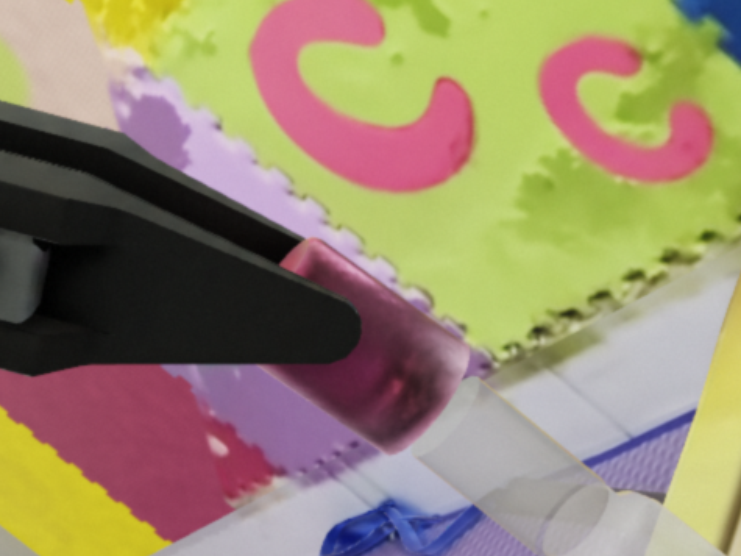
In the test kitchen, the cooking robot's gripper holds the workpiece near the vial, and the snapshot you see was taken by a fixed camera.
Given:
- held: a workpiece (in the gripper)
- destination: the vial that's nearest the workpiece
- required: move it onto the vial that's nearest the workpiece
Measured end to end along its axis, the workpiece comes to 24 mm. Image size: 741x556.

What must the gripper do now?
Tilt the workpiece's tail end 3° up in the image, pivoting on its leading end. Then guide it straight on.
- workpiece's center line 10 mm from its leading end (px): (361, 352)
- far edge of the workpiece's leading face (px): (410, 386)
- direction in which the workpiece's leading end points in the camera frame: [0.81, 0.56, 0.18]
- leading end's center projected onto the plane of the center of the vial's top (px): (445, 414)
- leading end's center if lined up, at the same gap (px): (425, 400)
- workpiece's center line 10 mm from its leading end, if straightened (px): (363, 348)
